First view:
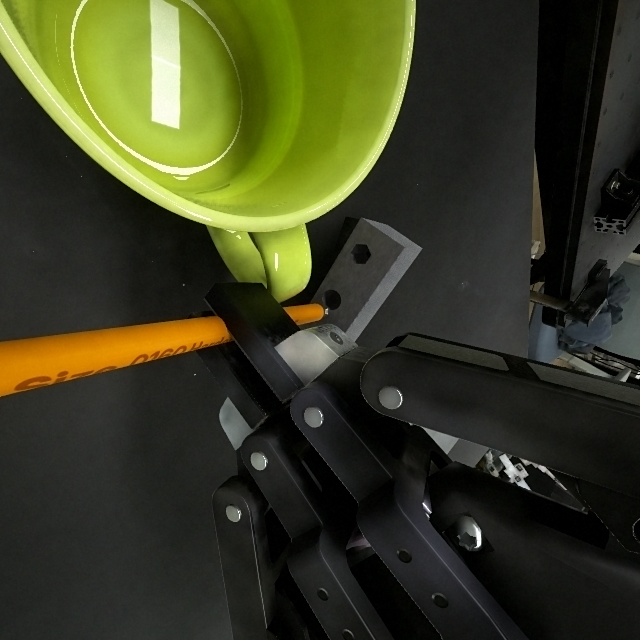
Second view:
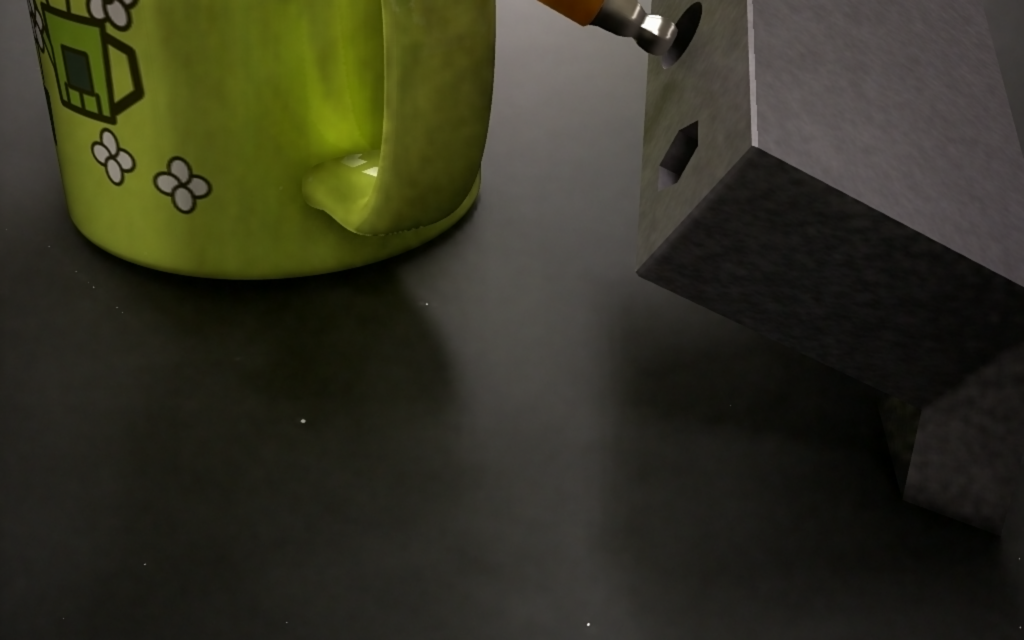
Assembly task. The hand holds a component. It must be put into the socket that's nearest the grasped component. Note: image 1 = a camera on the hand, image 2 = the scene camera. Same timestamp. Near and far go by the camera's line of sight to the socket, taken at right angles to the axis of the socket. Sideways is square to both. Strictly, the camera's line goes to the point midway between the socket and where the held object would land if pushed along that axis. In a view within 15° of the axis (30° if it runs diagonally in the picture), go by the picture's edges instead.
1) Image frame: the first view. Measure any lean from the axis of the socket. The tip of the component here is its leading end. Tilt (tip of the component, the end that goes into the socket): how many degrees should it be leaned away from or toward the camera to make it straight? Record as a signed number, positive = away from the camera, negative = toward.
-3°
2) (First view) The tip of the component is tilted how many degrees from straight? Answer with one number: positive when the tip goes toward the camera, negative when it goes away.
-3°
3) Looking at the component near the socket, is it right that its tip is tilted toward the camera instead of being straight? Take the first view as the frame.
No
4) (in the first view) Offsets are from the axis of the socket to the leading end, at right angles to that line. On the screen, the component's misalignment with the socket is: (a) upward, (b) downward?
(b) downward
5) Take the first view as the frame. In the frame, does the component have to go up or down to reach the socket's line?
It has to go up in the frame.
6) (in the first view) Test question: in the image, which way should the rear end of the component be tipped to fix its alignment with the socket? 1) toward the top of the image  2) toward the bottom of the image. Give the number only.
2
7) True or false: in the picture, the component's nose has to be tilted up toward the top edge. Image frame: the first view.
True
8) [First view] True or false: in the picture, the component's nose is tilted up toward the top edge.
False
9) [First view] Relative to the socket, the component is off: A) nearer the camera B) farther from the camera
B
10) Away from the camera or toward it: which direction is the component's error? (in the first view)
Away from the camera.
